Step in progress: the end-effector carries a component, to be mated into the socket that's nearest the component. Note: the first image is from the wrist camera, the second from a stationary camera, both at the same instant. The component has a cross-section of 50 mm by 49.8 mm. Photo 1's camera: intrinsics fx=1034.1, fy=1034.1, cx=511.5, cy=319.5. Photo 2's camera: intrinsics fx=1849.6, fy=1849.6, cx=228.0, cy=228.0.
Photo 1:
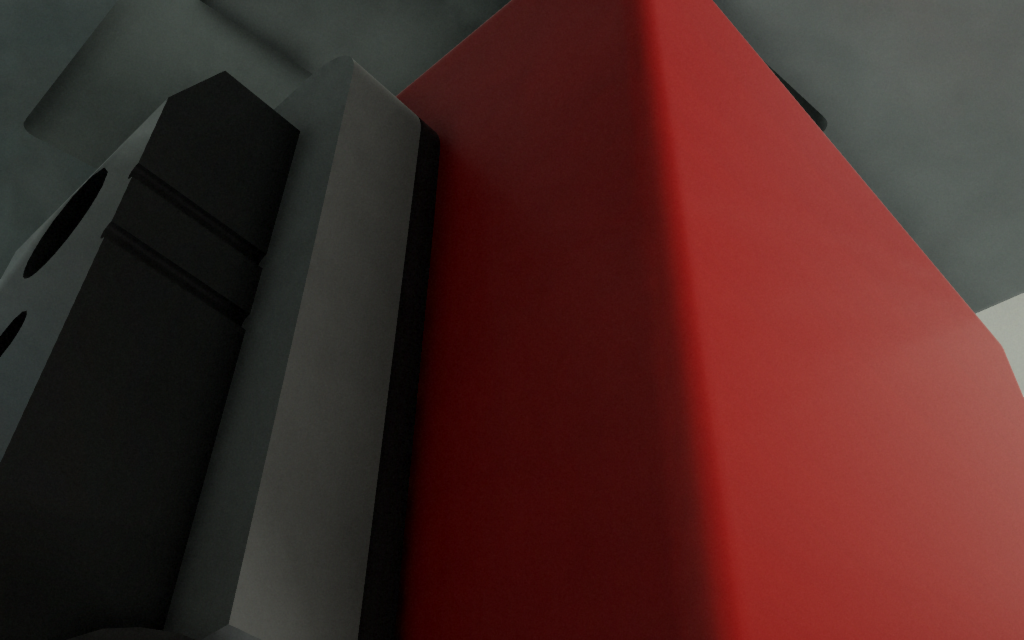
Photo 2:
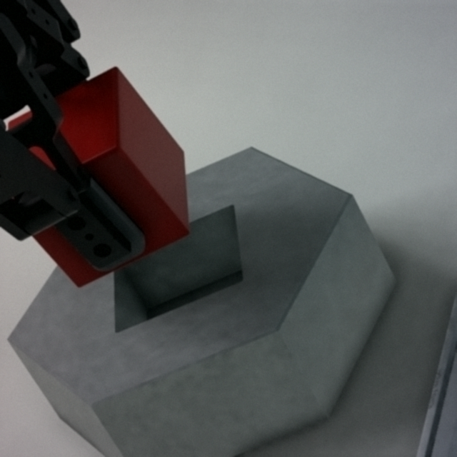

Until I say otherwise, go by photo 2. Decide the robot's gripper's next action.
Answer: Swing the component's back end 8° right and 5° away from the camera, pivoting on its leading end. Turn it 4° counterclockwise, as seen from its back end. Shift the component 5 mm right and 13 mm towards the camera. Then push it straight in.
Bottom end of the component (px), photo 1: [576, 321]
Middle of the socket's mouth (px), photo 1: [420, 127]
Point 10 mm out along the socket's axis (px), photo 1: [412, 209]
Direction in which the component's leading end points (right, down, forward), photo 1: [0.03, -0.71, 0.70]
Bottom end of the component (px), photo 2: [132, 219]
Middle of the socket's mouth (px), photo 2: [175, 267]
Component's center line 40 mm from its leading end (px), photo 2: [75, 151]
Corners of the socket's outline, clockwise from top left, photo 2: [113, 254], [233, 203], [243, 280], [114, 333]
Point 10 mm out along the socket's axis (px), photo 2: [164, 247]
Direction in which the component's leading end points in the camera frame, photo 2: [0.50, 0.63, 0.59]
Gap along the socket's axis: 20 mm
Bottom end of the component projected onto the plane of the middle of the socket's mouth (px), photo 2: [155, 258]
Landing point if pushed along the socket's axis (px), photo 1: [573, 145]

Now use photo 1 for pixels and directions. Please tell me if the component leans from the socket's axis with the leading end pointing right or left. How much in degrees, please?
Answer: Right, 1°

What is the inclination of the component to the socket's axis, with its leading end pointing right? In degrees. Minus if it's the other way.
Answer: +1
